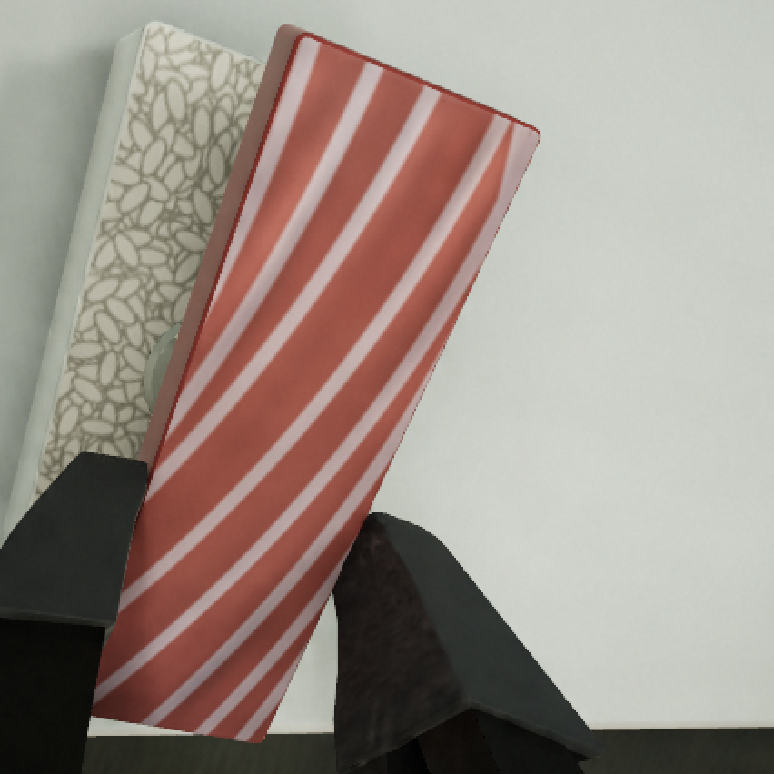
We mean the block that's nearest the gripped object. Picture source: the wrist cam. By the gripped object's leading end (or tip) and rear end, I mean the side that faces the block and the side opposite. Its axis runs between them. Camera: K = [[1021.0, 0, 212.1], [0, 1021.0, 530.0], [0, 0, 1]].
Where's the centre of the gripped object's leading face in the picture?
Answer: (263, 418)
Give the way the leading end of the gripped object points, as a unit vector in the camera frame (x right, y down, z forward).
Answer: [-0.13, -0.51, 0.85]
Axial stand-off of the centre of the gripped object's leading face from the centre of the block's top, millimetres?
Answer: 10 mm
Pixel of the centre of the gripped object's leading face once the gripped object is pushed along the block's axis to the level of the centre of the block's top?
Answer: (241, 398)
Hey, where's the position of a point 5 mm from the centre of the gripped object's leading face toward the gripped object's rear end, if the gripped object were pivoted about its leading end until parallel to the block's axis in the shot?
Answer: (275, 430)
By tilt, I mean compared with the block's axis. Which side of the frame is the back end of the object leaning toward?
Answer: Left
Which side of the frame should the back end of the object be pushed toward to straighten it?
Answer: Right
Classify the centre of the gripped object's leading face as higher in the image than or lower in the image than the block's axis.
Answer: lower
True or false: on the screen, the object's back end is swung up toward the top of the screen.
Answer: False
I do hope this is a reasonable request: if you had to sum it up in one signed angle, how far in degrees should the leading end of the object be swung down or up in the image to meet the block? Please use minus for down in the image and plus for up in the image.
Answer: -10°
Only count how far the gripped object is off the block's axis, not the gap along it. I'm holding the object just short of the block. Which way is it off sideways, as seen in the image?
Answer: Right.
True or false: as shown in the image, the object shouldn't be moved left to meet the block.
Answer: False
